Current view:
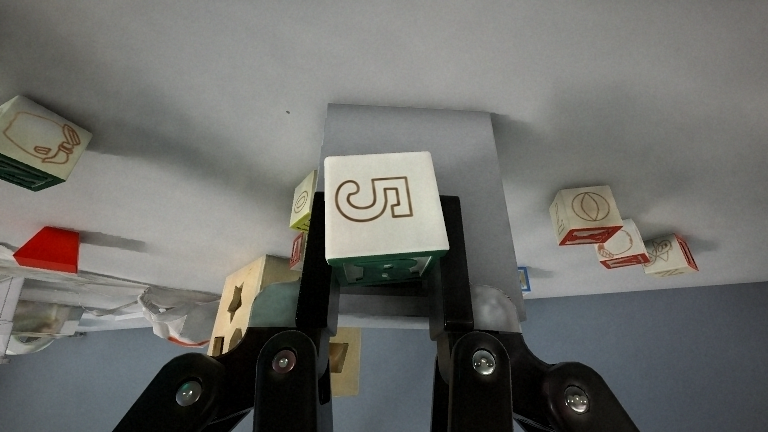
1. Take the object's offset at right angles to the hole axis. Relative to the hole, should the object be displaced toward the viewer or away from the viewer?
Away from the viewer
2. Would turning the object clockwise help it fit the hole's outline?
Yes.
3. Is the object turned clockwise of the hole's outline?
No.
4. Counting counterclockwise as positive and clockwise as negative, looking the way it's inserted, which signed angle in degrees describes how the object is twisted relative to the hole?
7°
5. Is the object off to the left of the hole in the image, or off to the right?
It's off to the left.
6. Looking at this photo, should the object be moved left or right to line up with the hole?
It should be moved right.
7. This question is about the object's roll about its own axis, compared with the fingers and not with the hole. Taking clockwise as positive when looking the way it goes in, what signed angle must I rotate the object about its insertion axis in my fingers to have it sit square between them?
7°
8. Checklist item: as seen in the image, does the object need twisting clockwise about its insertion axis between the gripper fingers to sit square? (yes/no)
Yes
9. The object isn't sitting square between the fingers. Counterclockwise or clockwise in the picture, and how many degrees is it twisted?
Counterclockwise, 7°
